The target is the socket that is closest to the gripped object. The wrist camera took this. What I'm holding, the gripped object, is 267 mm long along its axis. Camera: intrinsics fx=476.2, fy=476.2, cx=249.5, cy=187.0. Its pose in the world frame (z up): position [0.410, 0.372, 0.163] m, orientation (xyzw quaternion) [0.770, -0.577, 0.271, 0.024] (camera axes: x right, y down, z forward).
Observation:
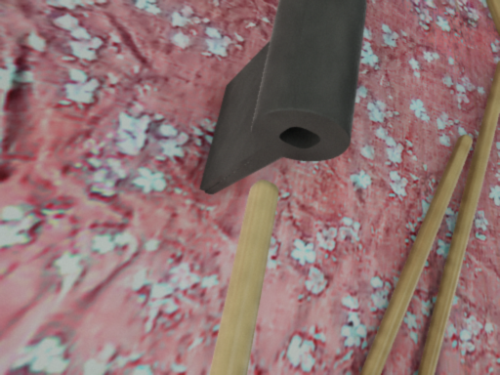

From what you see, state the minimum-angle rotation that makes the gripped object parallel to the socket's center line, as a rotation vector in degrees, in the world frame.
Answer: [0, -7, 4]
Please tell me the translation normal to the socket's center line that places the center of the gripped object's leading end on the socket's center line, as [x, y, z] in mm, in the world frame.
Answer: [0.0, -7.2, 0.3]
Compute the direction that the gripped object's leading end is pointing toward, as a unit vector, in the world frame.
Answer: [0.99, -0.06, -0.13]
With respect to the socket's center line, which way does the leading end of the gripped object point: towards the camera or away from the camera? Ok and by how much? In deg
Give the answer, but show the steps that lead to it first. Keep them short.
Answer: Leading end at [265, 183]
30 mm back along its center line: [243, 296]
If it were straight, that would be at [243, 301]
The difference has a component of 3.4 px towards the camera
At about 0.79 px/mm, that's 3.4 / 0.79 = 4.3 mm
Its tail end leans asin(4.3 / 30) = 8° that way, so its leading end points away from the camera
=> 8 deg away
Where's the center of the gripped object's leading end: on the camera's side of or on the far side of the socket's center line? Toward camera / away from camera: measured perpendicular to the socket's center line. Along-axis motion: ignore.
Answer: camera's side
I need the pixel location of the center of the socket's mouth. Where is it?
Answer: [299, 138]
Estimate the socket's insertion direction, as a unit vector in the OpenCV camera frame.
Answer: [0.19, -0.90, 0.39]
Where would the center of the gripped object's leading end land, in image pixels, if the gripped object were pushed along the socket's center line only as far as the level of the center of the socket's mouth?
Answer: [276, 128]
